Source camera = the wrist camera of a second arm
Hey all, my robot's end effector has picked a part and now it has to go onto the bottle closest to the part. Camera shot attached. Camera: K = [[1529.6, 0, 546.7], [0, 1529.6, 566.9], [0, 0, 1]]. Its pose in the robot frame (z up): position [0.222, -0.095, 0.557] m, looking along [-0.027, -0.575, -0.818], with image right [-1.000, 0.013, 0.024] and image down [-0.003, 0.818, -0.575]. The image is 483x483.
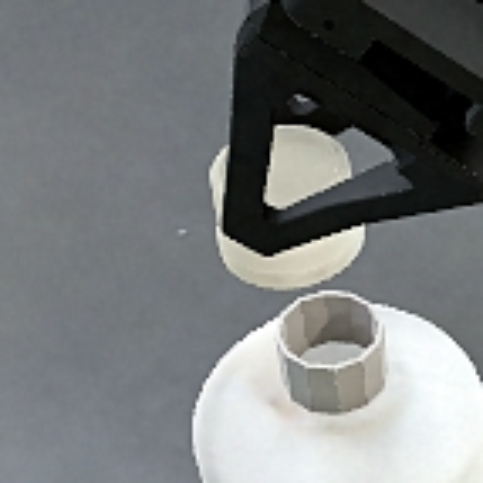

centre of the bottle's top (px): (329, 329)
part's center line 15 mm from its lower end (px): (285, 197)
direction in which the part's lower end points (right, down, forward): [-0.01, 0.59, 0.81]
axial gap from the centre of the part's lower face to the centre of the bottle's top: 39.9 mm
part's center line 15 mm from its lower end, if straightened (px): (286, 198)
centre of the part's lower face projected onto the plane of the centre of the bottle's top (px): (307, 340)

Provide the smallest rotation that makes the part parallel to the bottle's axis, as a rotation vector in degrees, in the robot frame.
[-1, -1, 0]

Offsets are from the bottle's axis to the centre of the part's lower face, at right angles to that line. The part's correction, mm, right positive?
6.8 mm

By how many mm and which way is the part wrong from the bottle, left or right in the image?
6.8 mm left

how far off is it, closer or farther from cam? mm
closer, 3.7 mm

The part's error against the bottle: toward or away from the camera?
Toward

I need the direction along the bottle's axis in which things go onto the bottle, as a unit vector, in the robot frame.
[0.00, 0.00, -1.00]

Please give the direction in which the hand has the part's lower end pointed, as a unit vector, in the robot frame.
[-0.02, 0.01, -1.00]

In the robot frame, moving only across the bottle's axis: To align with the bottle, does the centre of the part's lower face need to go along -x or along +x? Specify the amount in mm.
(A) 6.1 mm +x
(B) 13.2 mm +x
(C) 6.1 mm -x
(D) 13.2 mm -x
C
